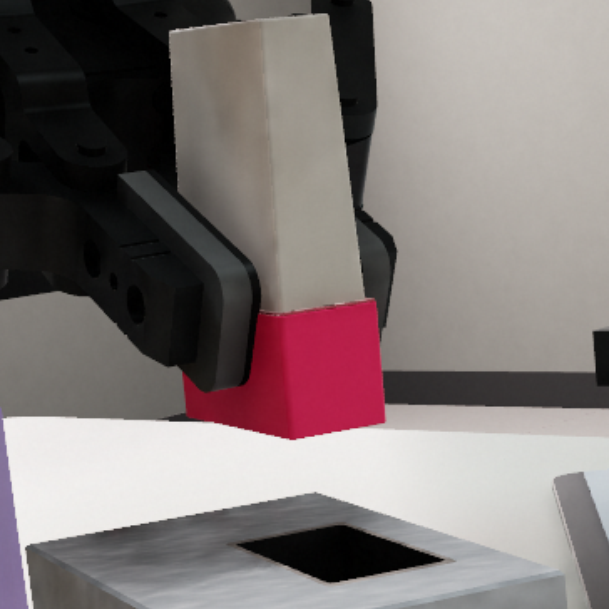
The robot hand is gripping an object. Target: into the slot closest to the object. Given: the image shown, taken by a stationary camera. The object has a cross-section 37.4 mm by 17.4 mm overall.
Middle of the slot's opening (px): [336, 552]
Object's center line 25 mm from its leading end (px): [268, 265]
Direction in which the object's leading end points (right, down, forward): [0.10, 0.97, 0.22]
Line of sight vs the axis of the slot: 78 degrees
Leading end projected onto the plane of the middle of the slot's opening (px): [296, 545]
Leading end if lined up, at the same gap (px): [322, 423]

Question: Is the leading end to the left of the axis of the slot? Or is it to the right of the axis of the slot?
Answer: Left

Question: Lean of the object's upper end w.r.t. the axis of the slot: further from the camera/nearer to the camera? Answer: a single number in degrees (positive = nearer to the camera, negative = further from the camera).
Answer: 1

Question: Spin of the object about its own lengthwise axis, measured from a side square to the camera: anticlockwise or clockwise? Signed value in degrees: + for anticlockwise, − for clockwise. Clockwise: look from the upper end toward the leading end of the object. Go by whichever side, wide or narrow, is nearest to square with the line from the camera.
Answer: 28

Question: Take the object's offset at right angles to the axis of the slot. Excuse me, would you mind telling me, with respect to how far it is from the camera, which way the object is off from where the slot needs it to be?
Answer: Too far from the camera

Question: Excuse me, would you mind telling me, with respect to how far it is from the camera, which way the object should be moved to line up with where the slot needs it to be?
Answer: Nearer the camera

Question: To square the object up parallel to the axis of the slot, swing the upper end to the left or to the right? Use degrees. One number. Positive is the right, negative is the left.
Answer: -1

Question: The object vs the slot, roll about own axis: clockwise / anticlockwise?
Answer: Anticlockwise
